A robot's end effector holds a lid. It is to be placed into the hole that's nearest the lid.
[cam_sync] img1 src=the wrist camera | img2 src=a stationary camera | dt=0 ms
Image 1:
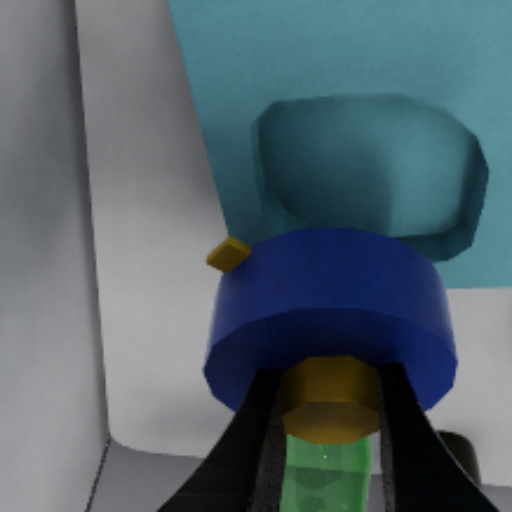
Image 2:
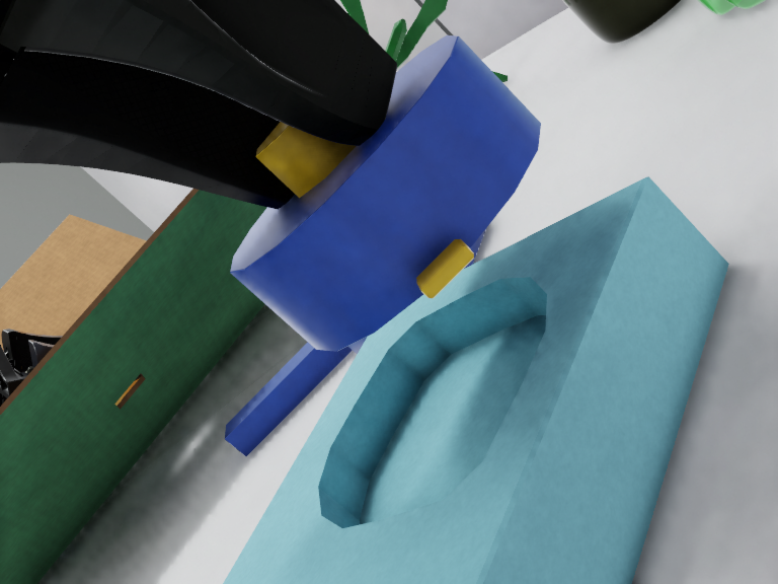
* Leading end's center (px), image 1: (331, 304)
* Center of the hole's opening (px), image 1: (372, 191)
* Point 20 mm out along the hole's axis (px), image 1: (374, 238)
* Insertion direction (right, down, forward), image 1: [-0.01, -0.73, 0.69]
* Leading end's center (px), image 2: (423, 232)
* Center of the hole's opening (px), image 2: (427, 394)
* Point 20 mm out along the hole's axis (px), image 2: (365, 339)
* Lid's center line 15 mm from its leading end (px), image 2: (376, 187)
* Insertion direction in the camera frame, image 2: [0.70, 0.65, 0.28]
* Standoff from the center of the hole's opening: 26.2 mm
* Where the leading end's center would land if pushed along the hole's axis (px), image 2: (500, 307)
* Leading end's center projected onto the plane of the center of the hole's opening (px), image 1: (332, 243)
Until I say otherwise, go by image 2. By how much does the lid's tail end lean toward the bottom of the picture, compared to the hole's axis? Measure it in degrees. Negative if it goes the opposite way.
0
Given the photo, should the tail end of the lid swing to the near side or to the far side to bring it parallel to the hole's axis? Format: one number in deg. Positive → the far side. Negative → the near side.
-1
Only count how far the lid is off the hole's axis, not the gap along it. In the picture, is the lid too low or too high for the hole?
It's too high in the picture.
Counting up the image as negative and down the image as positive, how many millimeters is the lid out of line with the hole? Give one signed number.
-26.6 mm
